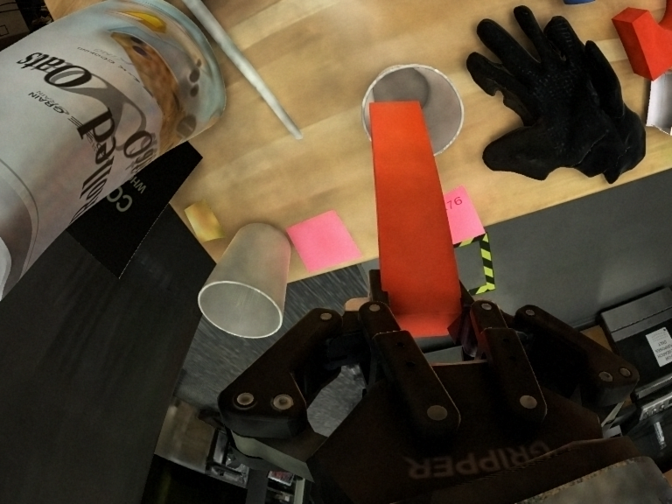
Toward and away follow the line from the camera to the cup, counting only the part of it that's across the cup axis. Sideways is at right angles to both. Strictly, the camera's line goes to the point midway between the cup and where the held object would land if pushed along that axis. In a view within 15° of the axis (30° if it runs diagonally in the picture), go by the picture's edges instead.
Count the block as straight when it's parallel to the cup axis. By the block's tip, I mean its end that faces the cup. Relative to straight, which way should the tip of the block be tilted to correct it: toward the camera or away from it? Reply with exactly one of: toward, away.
away
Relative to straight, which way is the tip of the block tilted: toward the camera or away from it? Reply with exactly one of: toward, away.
toward
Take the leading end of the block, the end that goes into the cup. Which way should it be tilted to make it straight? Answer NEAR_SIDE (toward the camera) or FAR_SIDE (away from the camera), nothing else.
FAR_SIDE
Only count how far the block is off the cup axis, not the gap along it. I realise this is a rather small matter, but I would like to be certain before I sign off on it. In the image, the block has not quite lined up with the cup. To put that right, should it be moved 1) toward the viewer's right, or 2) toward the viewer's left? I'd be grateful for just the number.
1
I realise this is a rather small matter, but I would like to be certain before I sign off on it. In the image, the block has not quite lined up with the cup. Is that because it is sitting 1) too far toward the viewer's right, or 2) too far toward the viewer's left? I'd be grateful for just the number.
2
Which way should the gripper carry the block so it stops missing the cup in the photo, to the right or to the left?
It should carry it to the right.
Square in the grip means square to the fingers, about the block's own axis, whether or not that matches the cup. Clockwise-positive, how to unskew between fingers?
+6°
